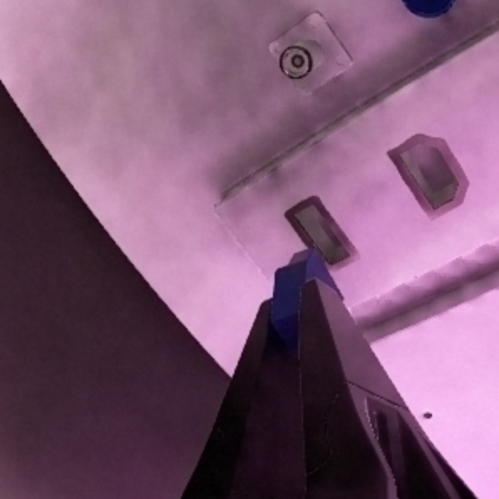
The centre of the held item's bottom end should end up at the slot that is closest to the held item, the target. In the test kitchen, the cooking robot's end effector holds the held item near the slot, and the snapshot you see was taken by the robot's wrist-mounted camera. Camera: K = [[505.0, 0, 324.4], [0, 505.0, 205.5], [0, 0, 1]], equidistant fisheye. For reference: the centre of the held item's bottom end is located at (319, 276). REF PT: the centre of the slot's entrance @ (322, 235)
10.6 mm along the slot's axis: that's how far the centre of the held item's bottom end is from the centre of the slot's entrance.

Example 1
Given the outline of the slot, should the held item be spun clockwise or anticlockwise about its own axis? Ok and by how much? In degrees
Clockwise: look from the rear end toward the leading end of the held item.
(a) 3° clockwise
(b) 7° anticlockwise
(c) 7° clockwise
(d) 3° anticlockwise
b
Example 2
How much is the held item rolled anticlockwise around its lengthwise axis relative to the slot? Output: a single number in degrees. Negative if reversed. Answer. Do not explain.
-7
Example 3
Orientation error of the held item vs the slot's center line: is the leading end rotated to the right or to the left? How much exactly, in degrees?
1° right
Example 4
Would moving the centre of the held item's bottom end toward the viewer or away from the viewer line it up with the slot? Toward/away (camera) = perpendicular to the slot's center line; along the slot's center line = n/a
Toward
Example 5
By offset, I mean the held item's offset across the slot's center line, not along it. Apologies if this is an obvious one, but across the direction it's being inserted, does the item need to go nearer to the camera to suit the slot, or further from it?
nearer
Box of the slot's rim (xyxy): [292, 203, 350, 266]
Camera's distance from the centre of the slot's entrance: 14.8 cm
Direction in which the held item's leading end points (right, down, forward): [0.20, -0.40, 0.89]
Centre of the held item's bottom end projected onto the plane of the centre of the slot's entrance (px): (326, 257)
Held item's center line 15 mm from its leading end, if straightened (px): (307, 307)
